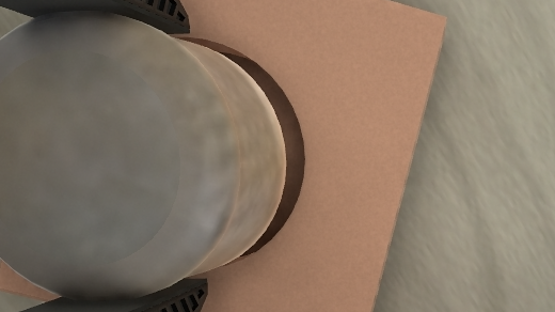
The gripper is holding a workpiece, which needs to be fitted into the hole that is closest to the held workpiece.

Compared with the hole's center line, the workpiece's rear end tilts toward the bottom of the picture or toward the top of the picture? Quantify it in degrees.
0.8 deg down
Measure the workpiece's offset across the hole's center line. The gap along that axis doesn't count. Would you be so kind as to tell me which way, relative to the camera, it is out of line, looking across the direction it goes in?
Away from the camera
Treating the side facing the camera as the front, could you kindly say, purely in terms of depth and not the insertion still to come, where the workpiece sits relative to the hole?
Behind it
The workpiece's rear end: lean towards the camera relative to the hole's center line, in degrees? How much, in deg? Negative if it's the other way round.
-9.2
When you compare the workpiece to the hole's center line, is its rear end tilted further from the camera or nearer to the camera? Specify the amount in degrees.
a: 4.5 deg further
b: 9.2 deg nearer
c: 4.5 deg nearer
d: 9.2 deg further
d
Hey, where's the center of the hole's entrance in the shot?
(188, 156)
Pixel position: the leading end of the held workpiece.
(176, 159)
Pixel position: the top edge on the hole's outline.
(186, 36)
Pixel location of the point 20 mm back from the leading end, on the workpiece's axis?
(137, 159)
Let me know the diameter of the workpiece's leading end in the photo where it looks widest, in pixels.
234
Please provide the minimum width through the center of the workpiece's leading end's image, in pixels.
215
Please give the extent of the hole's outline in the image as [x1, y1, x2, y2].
[68, 37, 304, 270]
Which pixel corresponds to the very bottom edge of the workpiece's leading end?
(179, 273)
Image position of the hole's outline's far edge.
(68, 152)
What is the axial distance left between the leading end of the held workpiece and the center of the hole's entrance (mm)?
7.5
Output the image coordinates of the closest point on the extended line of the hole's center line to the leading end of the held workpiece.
(179, 155)
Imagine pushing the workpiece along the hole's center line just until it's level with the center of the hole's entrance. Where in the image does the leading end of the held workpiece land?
(185, 159)
